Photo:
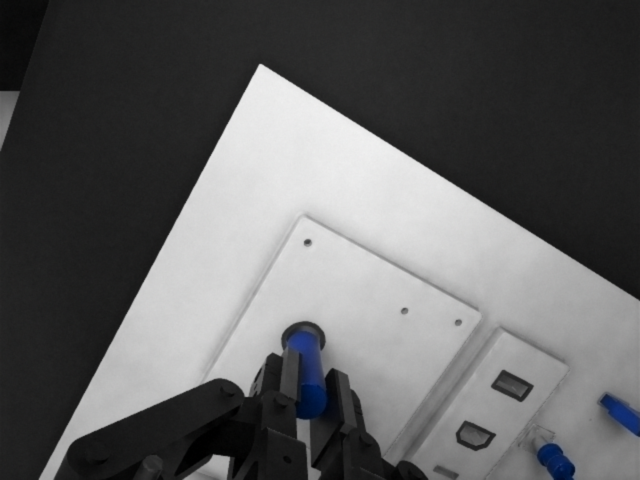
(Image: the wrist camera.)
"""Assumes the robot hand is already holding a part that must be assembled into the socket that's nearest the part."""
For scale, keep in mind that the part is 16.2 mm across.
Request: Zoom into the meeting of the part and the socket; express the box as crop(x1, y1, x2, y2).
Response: crop(220, 300, 380, 460)
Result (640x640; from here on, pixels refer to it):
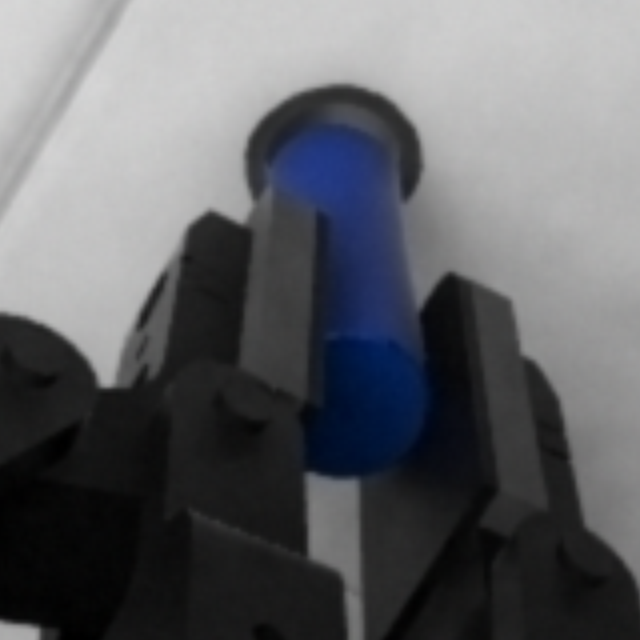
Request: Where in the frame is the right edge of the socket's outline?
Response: (400, 151)
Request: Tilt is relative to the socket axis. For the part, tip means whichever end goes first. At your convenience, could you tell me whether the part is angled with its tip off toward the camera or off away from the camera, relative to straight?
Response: Away
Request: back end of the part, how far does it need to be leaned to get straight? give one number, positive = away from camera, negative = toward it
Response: +5°
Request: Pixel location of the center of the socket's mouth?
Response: (332, 164)
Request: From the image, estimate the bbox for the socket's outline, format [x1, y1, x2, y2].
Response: [263, 103, 400, 225]
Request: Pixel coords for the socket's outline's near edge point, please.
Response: (321, 103)
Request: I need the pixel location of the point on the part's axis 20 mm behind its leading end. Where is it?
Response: (338, 263)
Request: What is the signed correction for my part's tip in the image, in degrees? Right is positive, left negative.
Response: -3°
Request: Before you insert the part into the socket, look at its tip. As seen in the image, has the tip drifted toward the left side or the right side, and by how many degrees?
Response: The right side, 3 degrees
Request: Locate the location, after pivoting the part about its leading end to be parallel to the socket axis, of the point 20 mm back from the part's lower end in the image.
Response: (349, 274)
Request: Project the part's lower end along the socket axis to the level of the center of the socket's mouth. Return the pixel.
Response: (329, 168)
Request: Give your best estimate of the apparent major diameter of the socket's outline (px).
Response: 138
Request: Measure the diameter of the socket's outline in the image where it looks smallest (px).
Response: 121
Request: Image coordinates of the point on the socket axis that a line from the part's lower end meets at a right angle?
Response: (335, 181)
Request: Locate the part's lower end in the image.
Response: (332, 184)
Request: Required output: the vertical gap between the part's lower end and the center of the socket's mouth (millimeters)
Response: 4.0
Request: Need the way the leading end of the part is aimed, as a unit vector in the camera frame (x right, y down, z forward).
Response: [-0.07, -0.23, 0.97]
